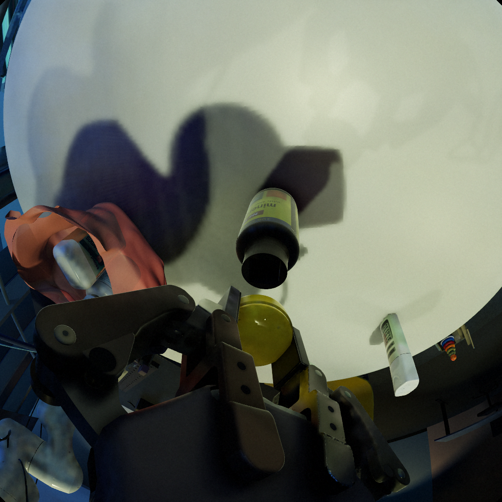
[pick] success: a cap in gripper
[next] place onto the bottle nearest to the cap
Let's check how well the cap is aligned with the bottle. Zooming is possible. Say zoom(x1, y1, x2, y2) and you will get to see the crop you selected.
zoom(180, 210, 320, 350)
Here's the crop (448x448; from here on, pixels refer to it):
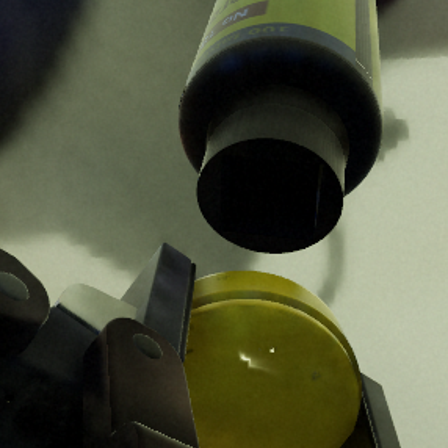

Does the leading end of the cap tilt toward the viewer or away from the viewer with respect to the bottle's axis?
away

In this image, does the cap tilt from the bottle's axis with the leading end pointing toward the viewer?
no

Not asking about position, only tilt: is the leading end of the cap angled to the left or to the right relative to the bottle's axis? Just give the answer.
left

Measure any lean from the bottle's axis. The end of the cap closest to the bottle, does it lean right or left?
It leans left.

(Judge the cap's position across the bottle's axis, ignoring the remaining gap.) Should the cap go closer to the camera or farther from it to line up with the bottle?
Closer

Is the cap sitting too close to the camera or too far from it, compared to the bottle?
Too far
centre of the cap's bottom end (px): (241, 371)
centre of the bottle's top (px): (269, 199)
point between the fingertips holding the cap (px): (245, 356)
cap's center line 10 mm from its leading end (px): (243, 397)
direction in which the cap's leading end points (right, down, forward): [-0.01, -0.17, 0.99]
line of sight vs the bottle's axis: 39°

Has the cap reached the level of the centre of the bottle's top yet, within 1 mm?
no
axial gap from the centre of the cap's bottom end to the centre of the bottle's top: 39 mm
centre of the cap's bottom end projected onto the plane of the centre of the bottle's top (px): (265, 233)
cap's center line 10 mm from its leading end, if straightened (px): (234, 414)
